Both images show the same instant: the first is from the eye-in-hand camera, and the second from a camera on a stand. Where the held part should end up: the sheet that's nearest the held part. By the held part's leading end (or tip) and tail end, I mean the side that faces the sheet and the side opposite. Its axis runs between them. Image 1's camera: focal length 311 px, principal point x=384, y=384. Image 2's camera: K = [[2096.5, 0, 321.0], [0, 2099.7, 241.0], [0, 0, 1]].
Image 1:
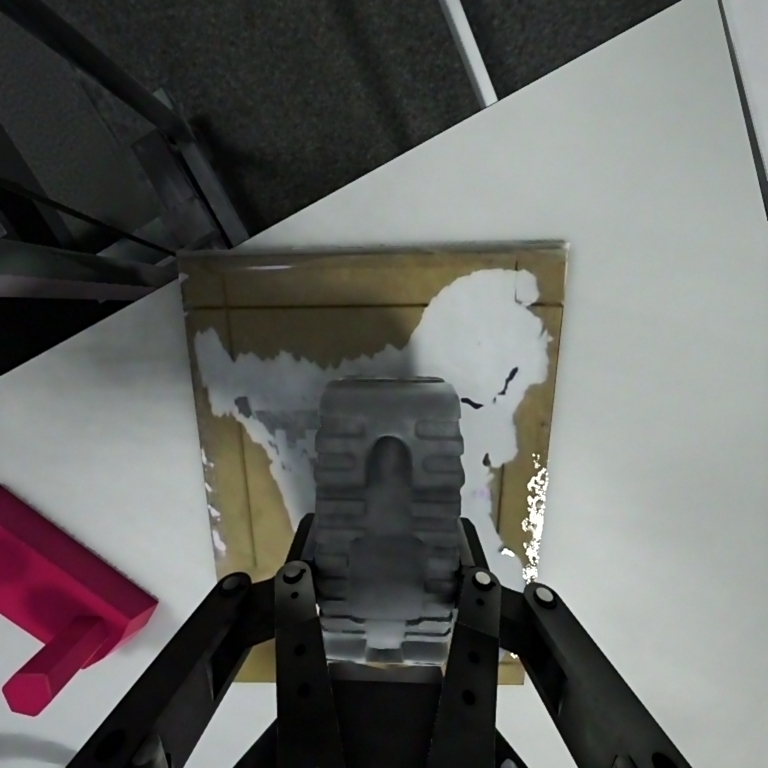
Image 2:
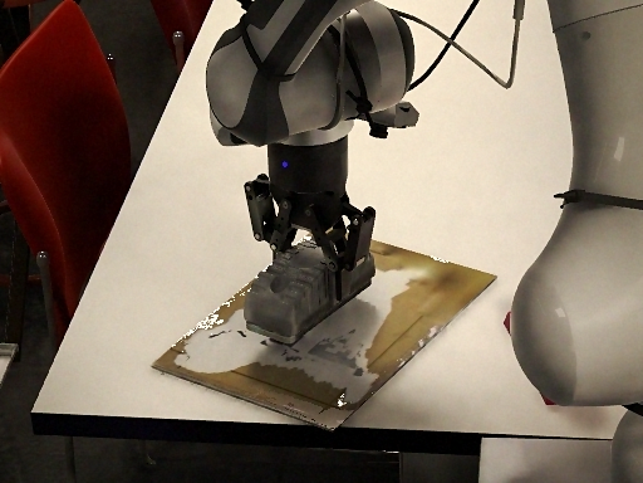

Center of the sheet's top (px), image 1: x=372, y=499
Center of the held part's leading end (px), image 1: x=389, y=498
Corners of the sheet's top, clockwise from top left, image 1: x=169, y=246, x=573, y=240, x=525, y=689, x=228, y=683
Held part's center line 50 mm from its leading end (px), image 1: x=389, y=577
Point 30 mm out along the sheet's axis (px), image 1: x=368, y=531
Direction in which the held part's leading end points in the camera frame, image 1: [0.02, -0.26, 0.96]
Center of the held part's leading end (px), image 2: x=309, y=305
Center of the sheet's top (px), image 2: x=327, y=319
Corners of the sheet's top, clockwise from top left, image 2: x=147, y=365, x=320, y=222, x=498, y=275, x=334, y=432
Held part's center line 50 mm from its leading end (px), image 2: x=308, y=260
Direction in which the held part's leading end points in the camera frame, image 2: [0.02, 0.88, 0.48]
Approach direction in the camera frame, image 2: [0.05, 0.85, 0.53]
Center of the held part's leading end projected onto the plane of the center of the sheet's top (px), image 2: x=311, y=322
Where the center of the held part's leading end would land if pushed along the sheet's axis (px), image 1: x=389, y=480
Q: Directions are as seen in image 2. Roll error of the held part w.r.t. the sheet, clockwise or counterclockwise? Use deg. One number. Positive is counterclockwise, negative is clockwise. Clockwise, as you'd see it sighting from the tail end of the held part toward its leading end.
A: -1.5
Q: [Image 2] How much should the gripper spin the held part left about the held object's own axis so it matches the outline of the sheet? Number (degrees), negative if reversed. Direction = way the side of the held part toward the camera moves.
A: -1.5
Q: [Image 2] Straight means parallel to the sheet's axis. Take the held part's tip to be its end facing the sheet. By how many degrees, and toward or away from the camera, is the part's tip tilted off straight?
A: 3.2 degrees, toward the camera.
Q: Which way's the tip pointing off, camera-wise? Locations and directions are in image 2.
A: Toward the camera.
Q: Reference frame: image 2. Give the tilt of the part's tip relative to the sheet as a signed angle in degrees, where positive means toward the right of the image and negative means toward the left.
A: -1.9°
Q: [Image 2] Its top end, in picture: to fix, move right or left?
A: left
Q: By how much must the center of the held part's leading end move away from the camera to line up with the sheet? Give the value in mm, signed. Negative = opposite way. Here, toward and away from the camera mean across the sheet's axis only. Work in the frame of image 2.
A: +3.7
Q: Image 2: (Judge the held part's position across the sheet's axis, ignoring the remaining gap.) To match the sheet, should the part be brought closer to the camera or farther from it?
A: Farther
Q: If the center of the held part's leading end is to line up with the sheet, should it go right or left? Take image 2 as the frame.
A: Right
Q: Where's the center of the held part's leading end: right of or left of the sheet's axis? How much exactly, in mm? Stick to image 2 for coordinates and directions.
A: Left, 16.1 mm
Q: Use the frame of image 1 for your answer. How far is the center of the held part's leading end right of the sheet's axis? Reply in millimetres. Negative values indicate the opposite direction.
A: +10.0
